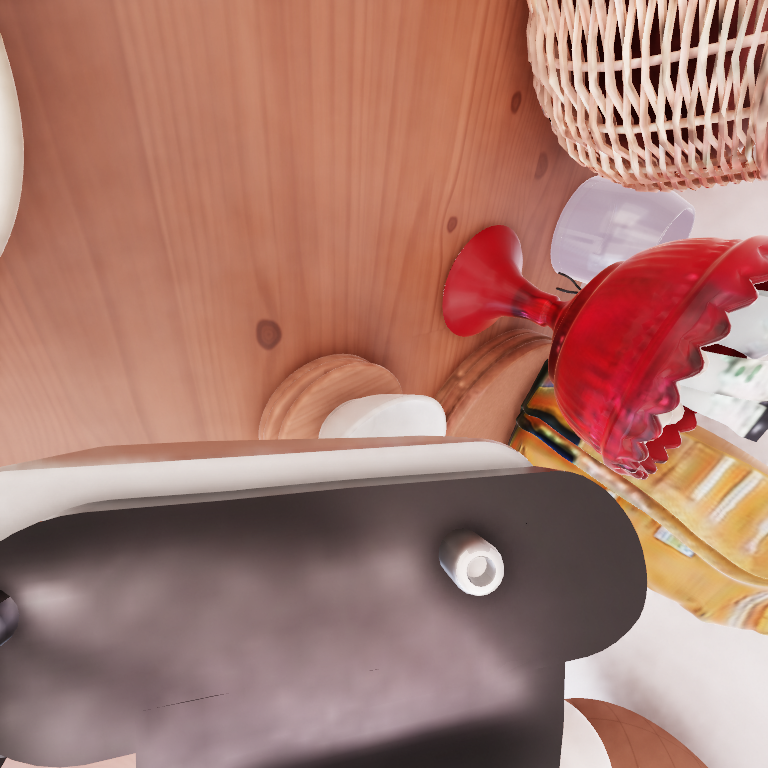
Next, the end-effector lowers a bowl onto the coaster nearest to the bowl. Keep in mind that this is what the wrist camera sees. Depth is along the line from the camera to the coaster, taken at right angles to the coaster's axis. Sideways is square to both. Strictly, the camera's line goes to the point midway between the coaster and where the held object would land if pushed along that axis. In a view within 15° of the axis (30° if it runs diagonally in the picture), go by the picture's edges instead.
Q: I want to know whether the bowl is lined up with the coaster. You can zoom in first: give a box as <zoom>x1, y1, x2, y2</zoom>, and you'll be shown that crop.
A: <zoom>200, 280, 440, 520</zoom>
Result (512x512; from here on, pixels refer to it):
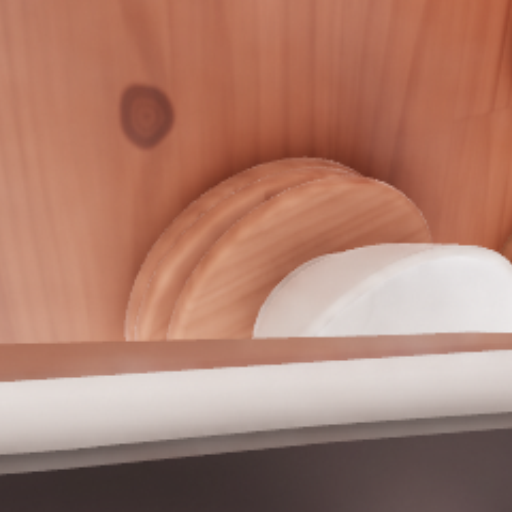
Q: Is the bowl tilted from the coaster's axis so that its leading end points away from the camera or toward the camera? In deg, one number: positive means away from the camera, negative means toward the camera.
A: -1
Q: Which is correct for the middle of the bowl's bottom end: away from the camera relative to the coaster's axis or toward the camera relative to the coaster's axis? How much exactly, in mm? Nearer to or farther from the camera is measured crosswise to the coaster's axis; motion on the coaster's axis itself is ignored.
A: Toward, 7 mm
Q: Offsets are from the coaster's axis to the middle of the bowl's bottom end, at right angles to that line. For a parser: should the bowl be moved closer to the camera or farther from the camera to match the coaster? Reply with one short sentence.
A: It should be moved farther from the camera.
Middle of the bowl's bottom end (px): (316, 314)
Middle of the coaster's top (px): (316, 319)
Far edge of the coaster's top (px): (375, 381)
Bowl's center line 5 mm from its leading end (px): (326, 324)
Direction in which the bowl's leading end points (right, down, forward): [-0.60, -0.49, 0.64]
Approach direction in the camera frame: [-0.59, -0.48, 0.65]
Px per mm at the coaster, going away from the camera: 2.2
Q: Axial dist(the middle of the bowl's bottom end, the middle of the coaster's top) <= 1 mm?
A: No
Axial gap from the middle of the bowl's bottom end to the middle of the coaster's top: 4 mm
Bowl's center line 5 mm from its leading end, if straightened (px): (325, 324)
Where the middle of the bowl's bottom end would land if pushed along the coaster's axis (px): (308, 305)
